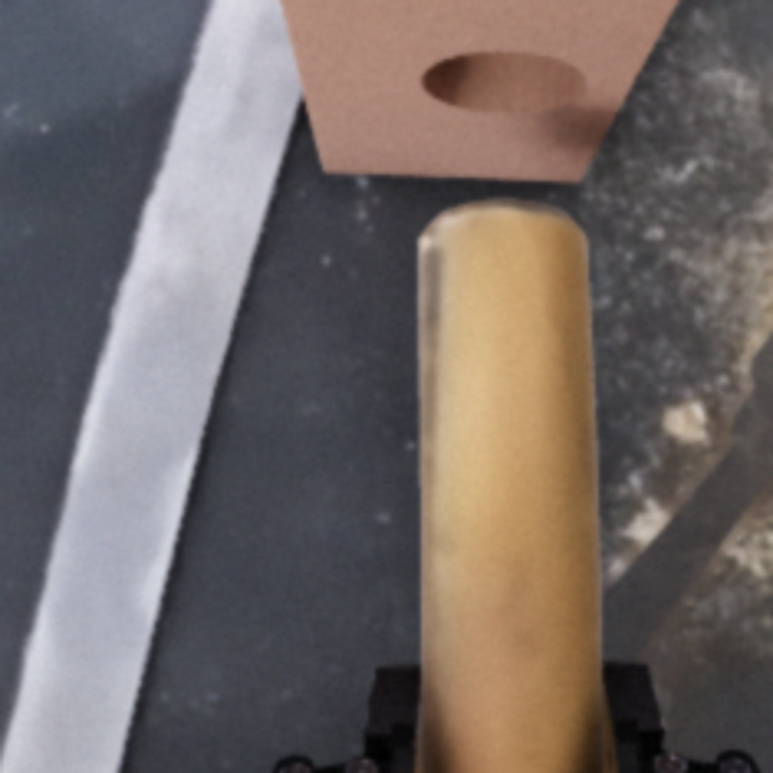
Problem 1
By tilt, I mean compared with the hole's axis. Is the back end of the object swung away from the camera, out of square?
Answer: No
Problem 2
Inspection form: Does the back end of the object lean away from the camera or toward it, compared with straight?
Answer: The back end leans 7° toward the camera.
